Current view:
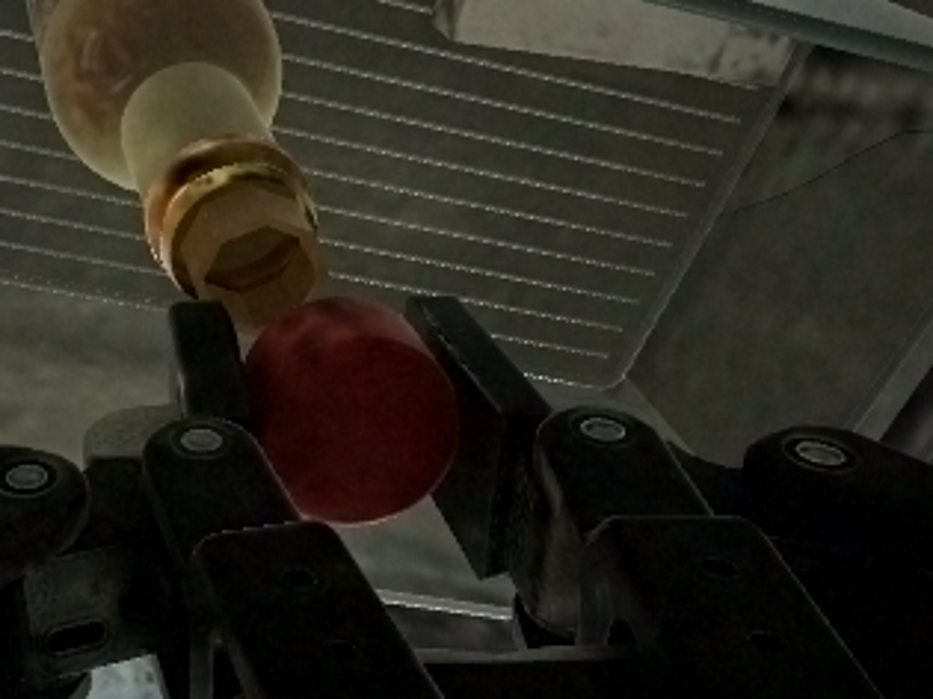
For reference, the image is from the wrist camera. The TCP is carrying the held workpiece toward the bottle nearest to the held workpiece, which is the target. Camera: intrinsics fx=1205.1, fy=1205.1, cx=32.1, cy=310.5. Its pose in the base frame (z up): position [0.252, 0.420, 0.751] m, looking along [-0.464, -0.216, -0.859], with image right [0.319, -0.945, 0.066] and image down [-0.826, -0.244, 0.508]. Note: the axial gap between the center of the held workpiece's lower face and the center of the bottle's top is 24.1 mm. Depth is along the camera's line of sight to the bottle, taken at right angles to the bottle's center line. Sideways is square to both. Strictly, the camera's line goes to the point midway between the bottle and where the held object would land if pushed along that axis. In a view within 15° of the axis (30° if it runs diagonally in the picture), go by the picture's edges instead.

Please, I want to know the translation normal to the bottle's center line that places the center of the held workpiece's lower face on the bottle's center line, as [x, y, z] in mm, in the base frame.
[1.0, 4.6, 0.0]
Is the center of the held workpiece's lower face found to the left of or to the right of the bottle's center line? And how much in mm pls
2 mm right
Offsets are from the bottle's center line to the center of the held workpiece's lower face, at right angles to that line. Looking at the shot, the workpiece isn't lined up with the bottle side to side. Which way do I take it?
Left
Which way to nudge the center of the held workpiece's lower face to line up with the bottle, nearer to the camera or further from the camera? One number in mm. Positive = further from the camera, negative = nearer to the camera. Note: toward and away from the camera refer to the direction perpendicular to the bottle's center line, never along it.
-4
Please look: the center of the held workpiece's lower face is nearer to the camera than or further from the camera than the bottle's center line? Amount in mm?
4 mm further
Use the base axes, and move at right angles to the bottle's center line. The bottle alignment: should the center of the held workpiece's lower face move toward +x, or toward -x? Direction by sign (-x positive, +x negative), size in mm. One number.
-1
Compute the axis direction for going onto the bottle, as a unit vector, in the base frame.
[0.00, 0.00, -1.00]
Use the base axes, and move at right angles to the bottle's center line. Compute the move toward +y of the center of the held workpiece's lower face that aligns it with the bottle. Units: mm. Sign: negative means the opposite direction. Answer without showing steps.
5
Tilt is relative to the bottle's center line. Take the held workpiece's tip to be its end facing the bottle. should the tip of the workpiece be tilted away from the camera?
no
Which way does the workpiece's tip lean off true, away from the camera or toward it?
Away
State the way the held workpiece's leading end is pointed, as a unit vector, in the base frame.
[-0.13, -0.11, -0.98]
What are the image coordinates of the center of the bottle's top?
[260, 278]
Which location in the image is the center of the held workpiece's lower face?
[333, 386]
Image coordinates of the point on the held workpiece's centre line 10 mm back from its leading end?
[353, 422]
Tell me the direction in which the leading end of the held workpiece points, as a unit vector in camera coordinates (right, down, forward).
[0.00, -0.36, 0.93]
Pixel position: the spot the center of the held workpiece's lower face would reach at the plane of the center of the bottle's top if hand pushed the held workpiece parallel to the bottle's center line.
[286, 292]
